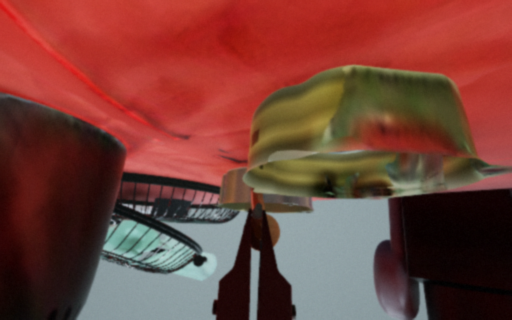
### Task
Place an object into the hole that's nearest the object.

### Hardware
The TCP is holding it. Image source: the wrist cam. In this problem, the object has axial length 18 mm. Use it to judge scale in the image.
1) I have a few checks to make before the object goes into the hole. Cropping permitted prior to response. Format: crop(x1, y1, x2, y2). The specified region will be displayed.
crop(210, 160, 310, 260)
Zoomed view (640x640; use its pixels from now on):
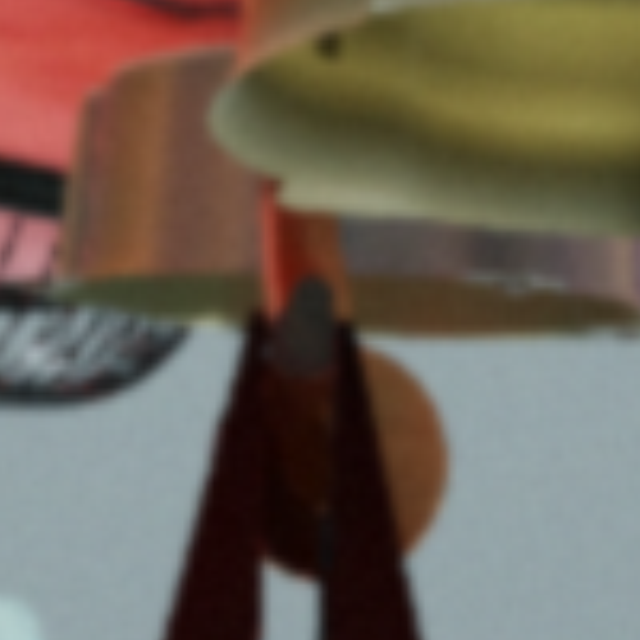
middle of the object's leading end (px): (303, 345)
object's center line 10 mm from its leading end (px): (308, 320)
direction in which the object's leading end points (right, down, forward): [-0.03, 0.40, 0.92]
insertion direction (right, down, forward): [-0.06, 0.29, 0.96]
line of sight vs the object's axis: 11°
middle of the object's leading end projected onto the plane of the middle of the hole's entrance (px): (302, 345)
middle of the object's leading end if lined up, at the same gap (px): (333, 459)
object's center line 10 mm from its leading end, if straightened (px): (312, 336)
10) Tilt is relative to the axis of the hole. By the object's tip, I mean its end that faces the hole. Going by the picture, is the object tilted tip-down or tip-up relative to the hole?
tip-down
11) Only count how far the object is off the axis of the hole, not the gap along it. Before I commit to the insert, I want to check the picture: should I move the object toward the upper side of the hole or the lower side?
Move it toward the lower side in the picture.
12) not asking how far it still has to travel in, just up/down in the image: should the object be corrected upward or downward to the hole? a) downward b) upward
a
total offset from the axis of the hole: 9.5 mm
